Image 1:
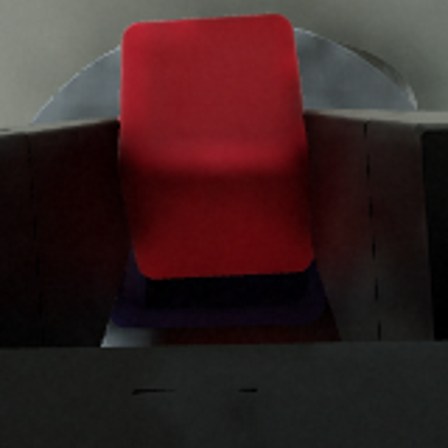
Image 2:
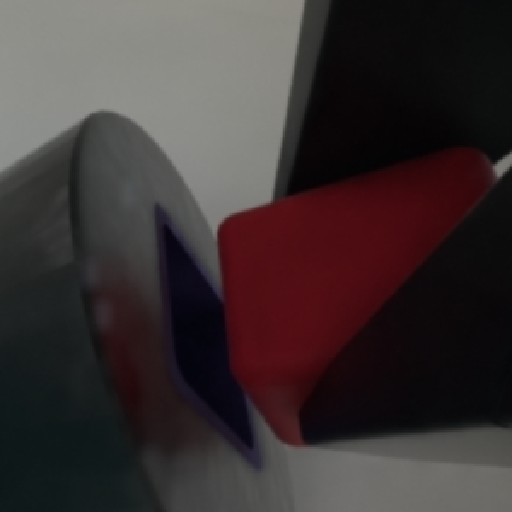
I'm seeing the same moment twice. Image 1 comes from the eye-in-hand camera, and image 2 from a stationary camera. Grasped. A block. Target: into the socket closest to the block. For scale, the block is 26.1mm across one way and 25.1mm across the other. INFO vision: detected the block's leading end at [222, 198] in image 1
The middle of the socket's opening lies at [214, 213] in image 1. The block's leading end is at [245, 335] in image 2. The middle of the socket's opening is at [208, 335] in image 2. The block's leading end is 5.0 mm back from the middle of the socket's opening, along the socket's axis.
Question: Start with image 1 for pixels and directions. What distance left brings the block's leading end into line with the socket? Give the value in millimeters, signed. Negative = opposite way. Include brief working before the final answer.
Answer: Leading end at [222, 198], socket at [214, 213]
Gap along the axis ≈ 5.0 mm
Pushed straight in, it lands at [226, 215]
Its miss has a component of 11.0 px right
Scale that way ≈ 6.57 px/mm
Offset = 11.0 / 6.57 = 1.7 mm
=> 1.7
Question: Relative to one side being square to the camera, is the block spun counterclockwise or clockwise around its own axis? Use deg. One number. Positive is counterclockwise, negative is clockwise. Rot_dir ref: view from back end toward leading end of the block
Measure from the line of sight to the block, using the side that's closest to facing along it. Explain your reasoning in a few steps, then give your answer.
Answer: Across its leading end, its midline runs from [141, 202] to [304, 194]
Square to the camera, that would run from [141, 206] to [303, 190]
So it's rolled about 3° clockwise
=> -3
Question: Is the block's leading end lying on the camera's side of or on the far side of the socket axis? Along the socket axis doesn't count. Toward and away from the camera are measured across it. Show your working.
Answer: Image 1: leading end at [222, 198], socket at [214, 213]
Image 2: leading end at [245, 335], socket at [208, 335]
Let g be the gap along the axis, d the offset away from image 1's camera, and s the offset to the right in image 1
s ≈ 1.7 mm
In image 1 it looks 1.7 mm out along the axis: 0.49 g + 0.87 d - 0.01 s = 1.7
In image 2 it looks 4.5 mm out along the axis: 0.97 g + 0.22 d - 0.08 s = 4.5
Solving: g = 5.0 mm, d = -0.8 mm
=> Camera's side
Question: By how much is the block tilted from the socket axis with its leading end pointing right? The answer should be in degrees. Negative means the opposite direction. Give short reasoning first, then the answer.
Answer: Leading end at [222, 198]
20 mm back along its center line: [212, 113]
If it were straight, that would be at [202, 121]
The difference has a component of 12.0 px right
At about 7.2 px/mm, that's 12.0 / 7.2 = 1.7 mm
Its back end leans asin(1.7 / 20) = 5° that way, so its leading end points left
=> -5
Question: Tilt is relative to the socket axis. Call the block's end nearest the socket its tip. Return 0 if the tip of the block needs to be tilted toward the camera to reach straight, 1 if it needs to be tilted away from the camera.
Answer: 1
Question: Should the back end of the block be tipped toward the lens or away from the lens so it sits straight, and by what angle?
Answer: Toward the lens, 3°
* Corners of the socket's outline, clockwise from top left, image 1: [133, 135], [297, 126], [309, 304], [122, 310]
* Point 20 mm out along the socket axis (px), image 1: [194, 139]
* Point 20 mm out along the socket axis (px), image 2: [373, 293]
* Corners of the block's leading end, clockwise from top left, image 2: [210, 215], [257, 307], [278, 449], [226, 379]
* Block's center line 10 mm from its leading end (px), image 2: [331, 322]
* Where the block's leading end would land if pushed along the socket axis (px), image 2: [209, 344]
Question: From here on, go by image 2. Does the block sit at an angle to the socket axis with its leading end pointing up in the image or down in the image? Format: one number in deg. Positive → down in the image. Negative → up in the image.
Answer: -5
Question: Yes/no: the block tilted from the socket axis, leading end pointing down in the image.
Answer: No
